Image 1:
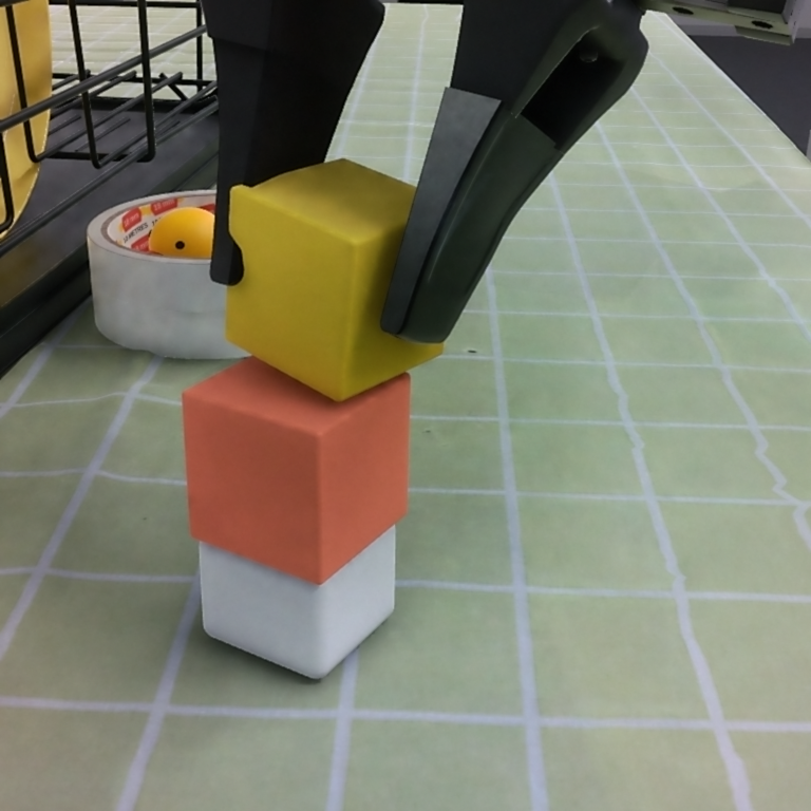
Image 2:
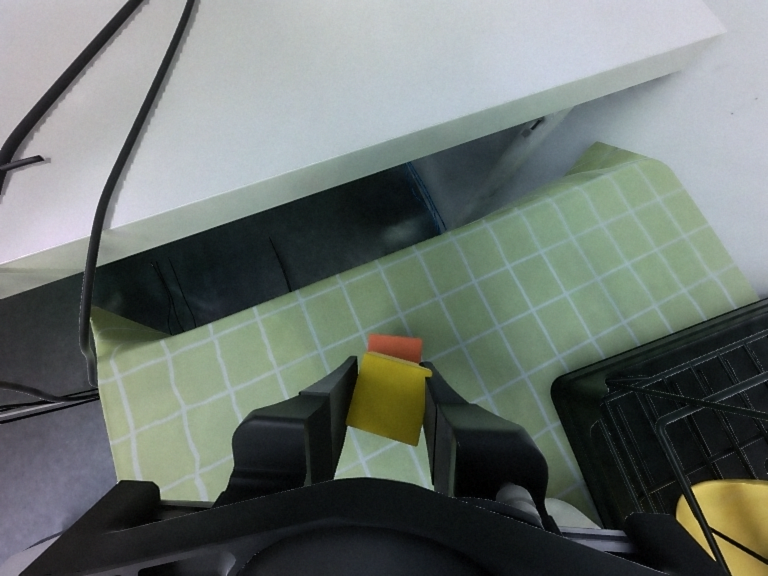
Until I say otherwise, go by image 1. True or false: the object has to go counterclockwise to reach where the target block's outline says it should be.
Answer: True.

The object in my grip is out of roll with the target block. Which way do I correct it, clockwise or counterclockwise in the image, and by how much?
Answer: Counterclockwise, by 9°.

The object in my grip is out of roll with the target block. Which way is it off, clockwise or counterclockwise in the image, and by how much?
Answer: Clockwise, by 9°.

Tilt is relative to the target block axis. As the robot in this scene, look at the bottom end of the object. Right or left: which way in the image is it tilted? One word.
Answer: left

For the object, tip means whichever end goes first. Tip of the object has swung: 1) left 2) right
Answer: 1

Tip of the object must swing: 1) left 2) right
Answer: 2

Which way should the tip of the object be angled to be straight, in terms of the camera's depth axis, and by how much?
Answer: Toward the camera, 5°

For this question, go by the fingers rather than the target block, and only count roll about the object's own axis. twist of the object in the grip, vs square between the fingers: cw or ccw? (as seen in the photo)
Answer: cw

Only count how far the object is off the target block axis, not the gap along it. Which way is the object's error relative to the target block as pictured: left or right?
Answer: Right

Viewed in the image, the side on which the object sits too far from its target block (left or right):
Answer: Right

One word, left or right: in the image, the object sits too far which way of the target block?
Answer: right

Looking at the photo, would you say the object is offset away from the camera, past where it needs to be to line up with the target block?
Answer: Yes
